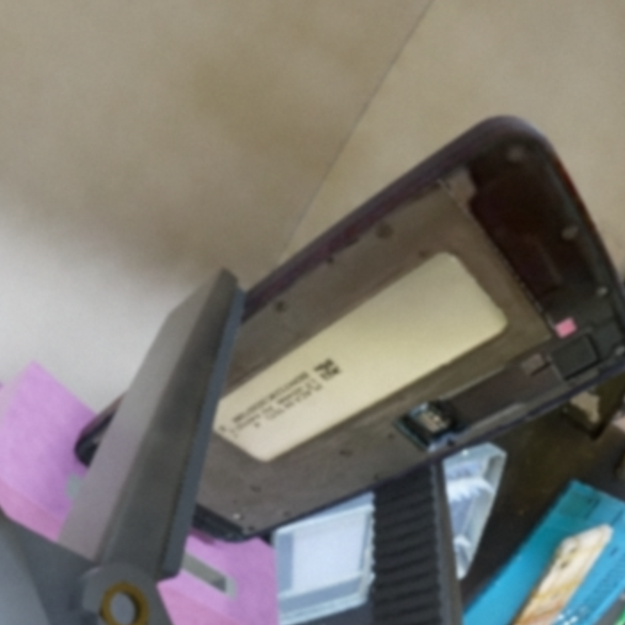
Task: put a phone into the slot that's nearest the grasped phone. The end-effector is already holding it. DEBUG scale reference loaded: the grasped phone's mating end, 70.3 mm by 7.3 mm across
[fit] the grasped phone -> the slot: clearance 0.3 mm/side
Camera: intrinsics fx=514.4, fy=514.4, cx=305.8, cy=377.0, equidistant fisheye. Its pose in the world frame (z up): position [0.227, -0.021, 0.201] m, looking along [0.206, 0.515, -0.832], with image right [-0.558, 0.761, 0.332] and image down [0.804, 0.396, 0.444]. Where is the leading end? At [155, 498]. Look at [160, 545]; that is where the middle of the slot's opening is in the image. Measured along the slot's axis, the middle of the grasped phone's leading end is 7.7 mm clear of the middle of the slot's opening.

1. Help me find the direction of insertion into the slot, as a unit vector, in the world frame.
[0.90, -0.30, -0.32]
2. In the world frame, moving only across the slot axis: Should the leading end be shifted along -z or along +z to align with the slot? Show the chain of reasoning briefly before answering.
Move toward the bottom of the picture ≈ 15.5 mm, along [0.44, 0.62, 0.65]
Move to the far side ≈ 0.6 mm, along [0.00, 0.72, -0.69]
z: 15.5 × 0.65 + 0.6 × -0.69 = 9.7 mm
Final answer: +z
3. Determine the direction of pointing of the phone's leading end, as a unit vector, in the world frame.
[0.88, -0.12, -0.47]
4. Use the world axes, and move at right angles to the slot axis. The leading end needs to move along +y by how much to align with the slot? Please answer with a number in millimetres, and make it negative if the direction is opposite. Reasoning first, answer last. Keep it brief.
Move toward the bottom of the picture ≈ 15.5 mm, along [0.44, 0.62, 0.65]
Move to the far side ≈ 0.6 mm, along [0.00, 0.72, -0.69]
y: 15.5 × 0.62 + 0.6 × 0.72 = 10.0 mm
Final answer: 10.0
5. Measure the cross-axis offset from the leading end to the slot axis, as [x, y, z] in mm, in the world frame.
[6.8, 10.2, 9.6]
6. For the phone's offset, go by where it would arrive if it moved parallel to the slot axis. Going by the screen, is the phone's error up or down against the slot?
The error is up on the screen.
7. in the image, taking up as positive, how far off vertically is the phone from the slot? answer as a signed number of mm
+15.5 mm
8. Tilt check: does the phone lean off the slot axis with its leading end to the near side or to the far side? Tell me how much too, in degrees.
13° to the far side
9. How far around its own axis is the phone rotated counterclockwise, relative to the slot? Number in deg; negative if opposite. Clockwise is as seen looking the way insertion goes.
0
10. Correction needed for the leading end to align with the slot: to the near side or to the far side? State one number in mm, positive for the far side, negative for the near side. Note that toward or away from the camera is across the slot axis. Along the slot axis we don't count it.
0.6
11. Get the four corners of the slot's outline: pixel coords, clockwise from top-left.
[84, 483], [226, 576], [226, 594], [79, 503]
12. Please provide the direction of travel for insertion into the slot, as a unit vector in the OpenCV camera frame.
[-0.84, 0.46, 0.29]
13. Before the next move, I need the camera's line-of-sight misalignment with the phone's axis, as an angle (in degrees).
38
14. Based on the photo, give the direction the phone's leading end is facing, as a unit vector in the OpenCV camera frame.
[-0.74, 0.45, 0.51]
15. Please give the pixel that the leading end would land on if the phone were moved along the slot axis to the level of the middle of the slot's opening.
[140, 505]
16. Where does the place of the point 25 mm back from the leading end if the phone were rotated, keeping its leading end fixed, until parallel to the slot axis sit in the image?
[210, 470]
